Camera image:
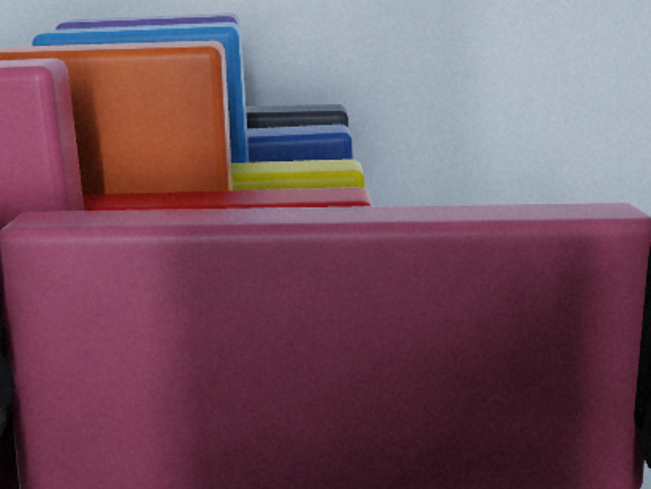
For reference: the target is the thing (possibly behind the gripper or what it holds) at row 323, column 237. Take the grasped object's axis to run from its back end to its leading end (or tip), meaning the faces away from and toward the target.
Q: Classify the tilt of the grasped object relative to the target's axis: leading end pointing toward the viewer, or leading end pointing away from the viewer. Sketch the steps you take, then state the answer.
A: If it were straight, the grasped object would be seen about 21° from end-on
It's seen about 19° from end-on
Its back end leans 21 - 19 = 2° toward the viewer, so its leading end points away from the viewer
Answer: away

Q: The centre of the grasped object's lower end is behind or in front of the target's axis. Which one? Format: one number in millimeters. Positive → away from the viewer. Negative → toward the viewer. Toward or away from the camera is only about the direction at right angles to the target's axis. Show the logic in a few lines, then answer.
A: Leading end at (329, 338), target at (237, 323)
Gap along the axis ≈ 10.2 mm
Pushed straight on, it lands at (325, 293)
Its miss has a component of 33.1 px toward the viewer
Scale that way ≈ 11.57 px/mm
Offset = 33.1 / 11.57 = 2.9 mm
Answer: -2.9

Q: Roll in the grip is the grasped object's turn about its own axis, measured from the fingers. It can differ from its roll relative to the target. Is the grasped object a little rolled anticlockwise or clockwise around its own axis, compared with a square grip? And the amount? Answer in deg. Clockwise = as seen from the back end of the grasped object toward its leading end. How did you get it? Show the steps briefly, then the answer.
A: Across its leading end, its midline runs from (29, 343) to (626, 332)
Square in the fingers, that would run from (29, 340) to (625, 336)
So it's rolled about 1° anticlockwise
Answer: anticlockwise, 1°

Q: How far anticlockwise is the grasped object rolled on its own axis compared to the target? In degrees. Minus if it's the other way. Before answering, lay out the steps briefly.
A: Across its leading end, its midline runs from (29, 343) to (626, 332)
Matched to the target, that would run from (29, 345) to (626, 330)
So it's rolled about 0°
Answer: 0
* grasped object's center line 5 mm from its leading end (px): (331, 361)
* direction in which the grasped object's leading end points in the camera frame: [-0.02, -0.28, 0.96]
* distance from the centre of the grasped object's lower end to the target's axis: 7.6 mm
